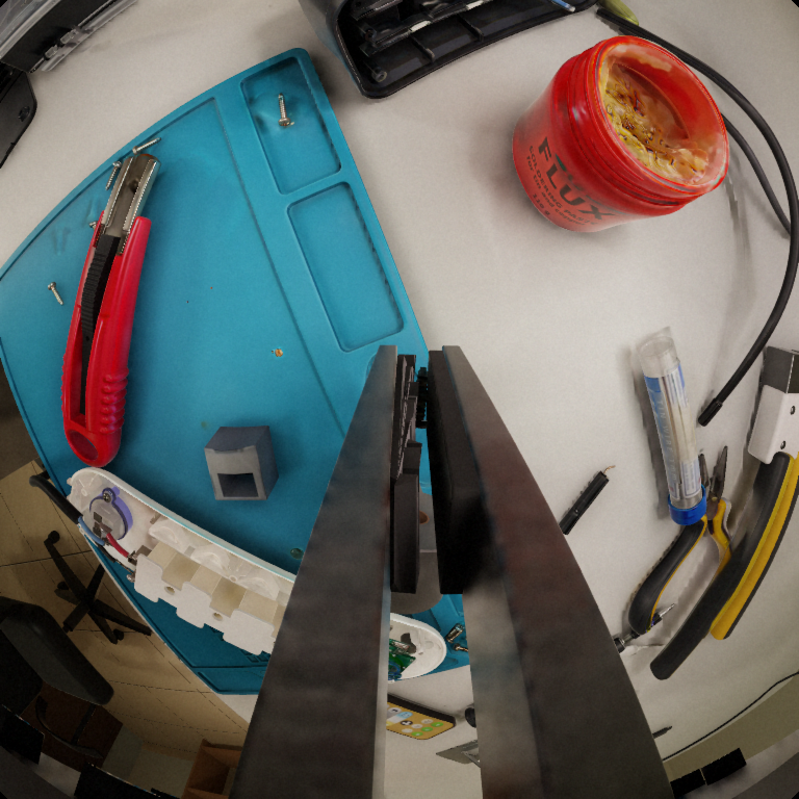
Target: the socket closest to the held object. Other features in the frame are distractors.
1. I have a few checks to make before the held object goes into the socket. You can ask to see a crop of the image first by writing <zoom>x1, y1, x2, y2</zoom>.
<zoom>230, 310, 510, 590</zoom>
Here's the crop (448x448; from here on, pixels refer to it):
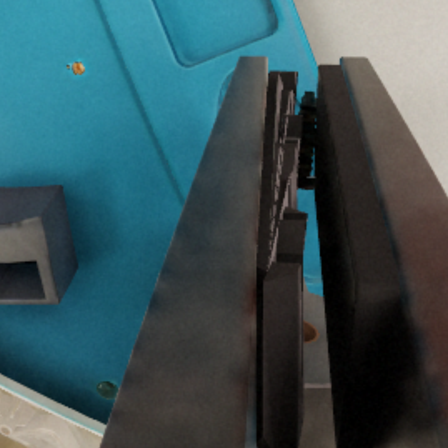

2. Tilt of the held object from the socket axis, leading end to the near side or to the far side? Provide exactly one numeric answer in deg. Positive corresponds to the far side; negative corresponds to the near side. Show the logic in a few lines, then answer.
If it were straight, the held object would be seen about 71° from end-on
It's seen about 84° from end-on
Its back end leans 84 - 71 = 13° to the far side, so its leading end points to the near side
=> -13

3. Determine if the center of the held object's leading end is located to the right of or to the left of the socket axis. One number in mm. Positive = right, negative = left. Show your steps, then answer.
Leading end at [300, 189], socket at [294, 329]
Gap along the axis ≈ 20.6 mm
Pushed straight in, it lands at [271, 312]
Its miss has a component of 26.4 px left
Scale that way ≈ 6.67 px/mm
Offset = 26.4 / 6.67 = 4.0 mm
=> -4.0

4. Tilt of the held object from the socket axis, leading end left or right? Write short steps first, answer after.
Leading end at [300, 189]
10 mm back along its center line: [309, 117]
If it were straight, that would be at [316, 121]
The difference has a component of 8.8 px left
At about 7.29 px/mm, that's 8.8 / 7.29 = 1.2 mm
Its back end leans asin(1.2 / 10) = 7° that way, so its leading end points right
=> right

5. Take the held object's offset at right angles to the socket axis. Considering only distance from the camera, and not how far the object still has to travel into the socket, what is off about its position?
It is too far from the camera

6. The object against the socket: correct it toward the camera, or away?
toward the camera
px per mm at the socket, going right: 6.8
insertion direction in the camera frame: [-0.20, 0.94, 0.27]
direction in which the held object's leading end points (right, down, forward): [-0.11, 0.99, 0.03]
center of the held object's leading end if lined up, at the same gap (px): [327, 203]
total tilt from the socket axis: 15 deg
